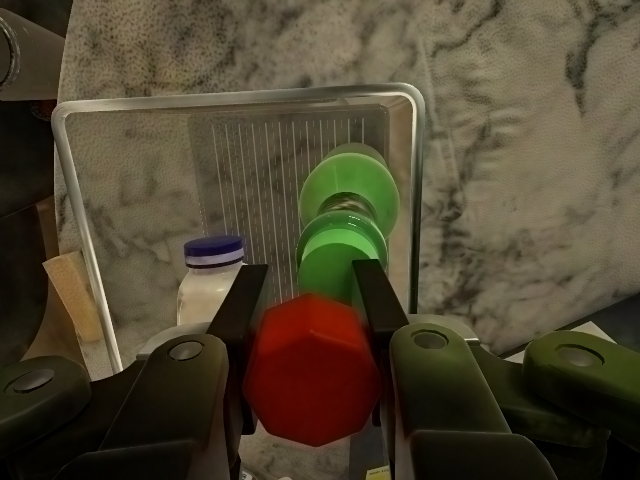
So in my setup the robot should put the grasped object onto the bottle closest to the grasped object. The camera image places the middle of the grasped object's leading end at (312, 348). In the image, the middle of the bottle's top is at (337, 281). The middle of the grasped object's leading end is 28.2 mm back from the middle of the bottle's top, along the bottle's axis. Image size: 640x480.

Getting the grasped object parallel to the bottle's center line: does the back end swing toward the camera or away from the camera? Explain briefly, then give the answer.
Leading end at (312, 348)
10 mm back along its center line: (312, 381)
If it were straight, that would be at (305, 381)
The difference has a component of 1.6 px toward the camera
At about 4.72 px/mm, that's 1.6 / 4.72 = 0.3 mm
Its back end leans asin(0.3 / 10) = 2° that way, so its leading end points away from the camera
Final answer: away
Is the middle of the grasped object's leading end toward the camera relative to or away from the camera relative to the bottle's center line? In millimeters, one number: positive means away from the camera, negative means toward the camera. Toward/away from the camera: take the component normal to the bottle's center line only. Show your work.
Leading end at (312, 348), bottle at (337, 281)
Gap along the axis ≈ 28.2 mm
Pushed straight on, it lands at (325, 288)
Its miss has a component of 9.5 px away from the camera
Scale that way ≈ 3.39 px/mm
Offset = 9.5 / 3.39 = 2.8 mm
Final answer: 2.8
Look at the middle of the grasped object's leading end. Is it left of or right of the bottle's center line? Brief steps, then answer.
Leading end at (312, 348), bottle at (337, 281)
Gap along the axis ≈ 28.2 mm
Pushed straight on, it lands at (325, 288)
Its miss has a component of 11.0 px left
Scale that way ≈ 3.73 px/mm
Offset = 11.0 / 3.73 = 2.9 mm
Final answer: left
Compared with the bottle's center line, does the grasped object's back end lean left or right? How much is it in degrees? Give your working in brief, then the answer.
Leading end at (312, 348)
10 mm back along its center line: (312, 381)
If it were straight, that would be at (305, 381)
The difference has a component of 7.2 px right
At about 5.7 px/mm, that's 7.2 / 5.7 = 1.3 mm
Its back end leans asin(1.3 / 10) = 7° that way, so its leading end points left
Final answer: right, 7°
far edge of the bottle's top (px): (331, 317)
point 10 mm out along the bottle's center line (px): (335, 298)
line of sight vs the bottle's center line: 24°
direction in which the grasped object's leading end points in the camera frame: [-0.02, -0.30, 0.95]
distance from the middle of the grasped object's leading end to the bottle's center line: 4.1 mm
